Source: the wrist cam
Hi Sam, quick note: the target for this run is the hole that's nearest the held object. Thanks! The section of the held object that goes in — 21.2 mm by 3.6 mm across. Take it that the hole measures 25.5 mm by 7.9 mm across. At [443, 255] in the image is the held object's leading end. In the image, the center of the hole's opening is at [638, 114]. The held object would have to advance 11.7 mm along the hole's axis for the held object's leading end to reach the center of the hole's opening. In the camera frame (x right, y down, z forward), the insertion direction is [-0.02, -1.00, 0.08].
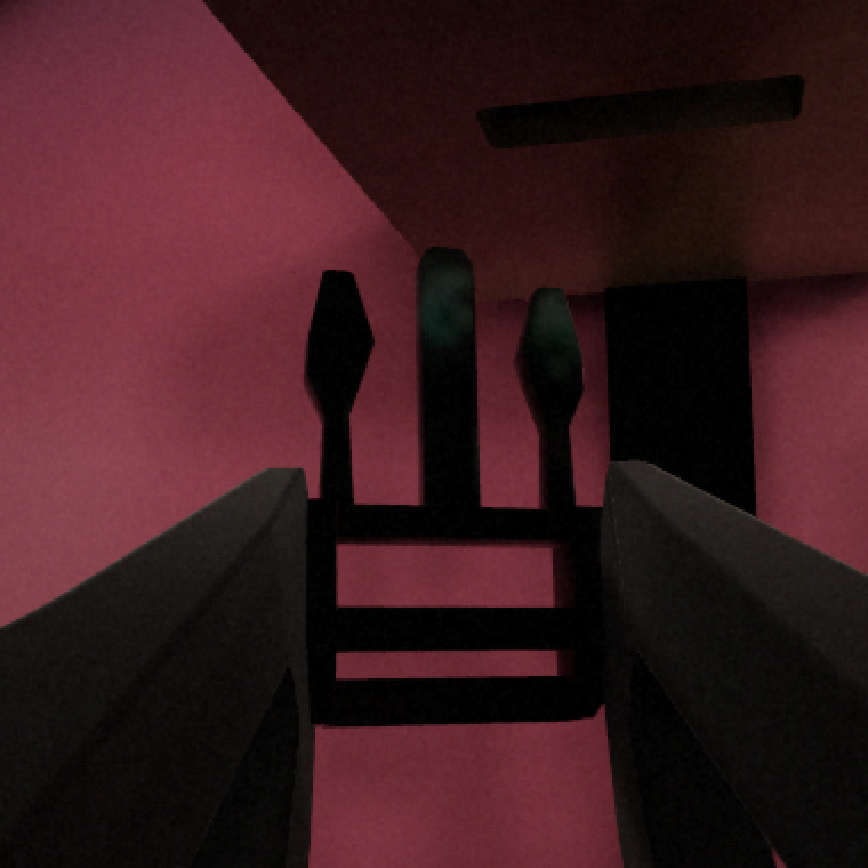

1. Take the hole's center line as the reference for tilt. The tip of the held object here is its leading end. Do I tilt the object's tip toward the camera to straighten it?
Yes.
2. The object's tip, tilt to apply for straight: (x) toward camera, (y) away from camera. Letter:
x
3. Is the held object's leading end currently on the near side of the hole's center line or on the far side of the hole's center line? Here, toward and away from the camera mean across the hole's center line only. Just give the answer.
near side
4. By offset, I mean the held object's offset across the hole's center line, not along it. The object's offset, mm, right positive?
-16 mm
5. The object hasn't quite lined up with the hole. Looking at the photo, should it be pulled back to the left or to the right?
It should be pulled back to the right.
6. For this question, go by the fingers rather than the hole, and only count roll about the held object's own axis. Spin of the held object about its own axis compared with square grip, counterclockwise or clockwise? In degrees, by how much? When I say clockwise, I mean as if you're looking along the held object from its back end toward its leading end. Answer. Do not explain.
clockwise, 11.8°
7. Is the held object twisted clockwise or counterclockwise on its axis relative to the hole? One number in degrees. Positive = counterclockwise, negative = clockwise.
-26.3
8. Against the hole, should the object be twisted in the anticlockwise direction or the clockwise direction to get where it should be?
anticlockwise
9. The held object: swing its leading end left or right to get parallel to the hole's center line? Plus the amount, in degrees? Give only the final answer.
right, 0.8°
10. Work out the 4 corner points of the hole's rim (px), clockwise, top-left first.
[472, 109], [806, 73], [799, 119], [492, 150]
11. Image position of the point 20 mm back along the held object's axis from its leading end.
[449, 507]
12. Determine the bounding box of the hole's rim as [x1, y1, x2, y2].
[472, 73, 806, 150]
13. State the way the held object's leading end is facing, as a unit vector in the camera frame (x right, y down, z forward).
[-0.04, -0.98, 0.20]
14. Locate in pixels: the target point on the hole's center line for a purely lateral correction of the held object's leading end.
[643, 257]
